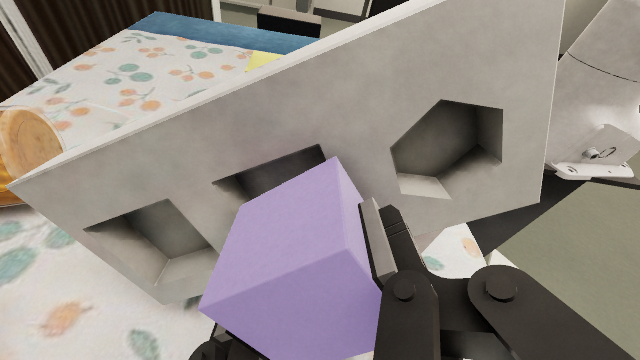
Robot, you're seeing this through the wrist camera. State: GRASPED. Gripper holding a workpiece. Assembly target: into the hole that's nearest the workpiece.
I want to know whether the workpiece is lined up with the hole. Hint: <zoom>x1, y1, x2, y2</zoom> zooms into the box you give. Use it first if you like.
<zoom>170, 60, 470, 360</zoom>
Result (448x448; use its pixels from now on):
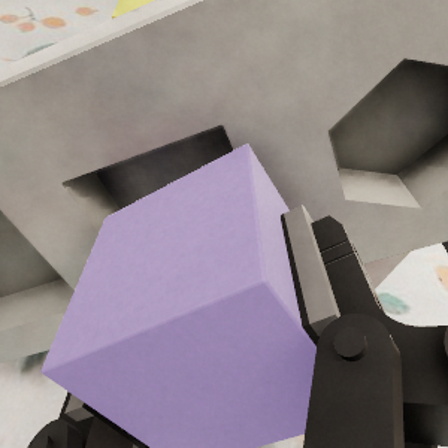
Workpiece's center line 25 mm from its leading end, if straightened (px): (217, 303)
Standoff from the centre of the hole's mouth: 2.5 mm

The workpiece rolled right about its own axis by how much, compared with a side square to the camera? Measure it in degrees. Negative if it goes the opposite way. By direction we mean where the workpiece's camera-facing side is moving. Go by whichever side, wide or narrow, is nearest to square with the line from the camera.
-31.9

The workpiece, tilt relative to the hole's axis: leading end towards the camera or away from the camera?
Away

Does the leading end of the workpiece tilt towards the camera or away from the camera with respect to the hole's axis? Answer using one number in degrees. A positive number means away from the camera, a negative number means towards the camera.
1.8
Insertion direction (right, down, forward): [-0.03, -0.56, 0.83]

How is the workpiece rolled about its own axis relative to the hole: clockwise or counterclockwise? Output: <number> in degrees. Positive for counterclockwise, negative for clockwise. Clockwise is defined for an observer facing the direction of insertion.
9.5
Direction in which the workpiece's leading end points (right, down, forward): [-0.01, -0.53, 0.85]
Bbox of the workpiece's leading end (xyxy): [104, 142, 319, 310]
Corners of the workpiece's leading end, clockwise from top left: (104, 217), (247, 142), (319, 258), (193, 310)
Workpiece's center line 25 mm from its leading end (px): (215, 301)
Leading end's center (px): (216, 238)
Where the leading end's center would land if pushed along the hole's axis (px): (216, 233)

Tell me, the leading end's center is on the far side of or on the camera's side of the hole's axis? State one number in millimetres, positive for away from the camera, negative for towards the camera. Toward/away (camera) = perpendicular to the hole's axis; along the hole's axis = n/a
5.3

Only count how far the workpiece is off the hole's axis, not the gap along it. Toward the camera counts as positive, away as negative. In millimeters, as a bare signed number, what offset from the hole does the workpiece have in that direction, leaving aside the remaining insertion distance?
-5.3
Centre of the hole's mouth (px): (176, 219)
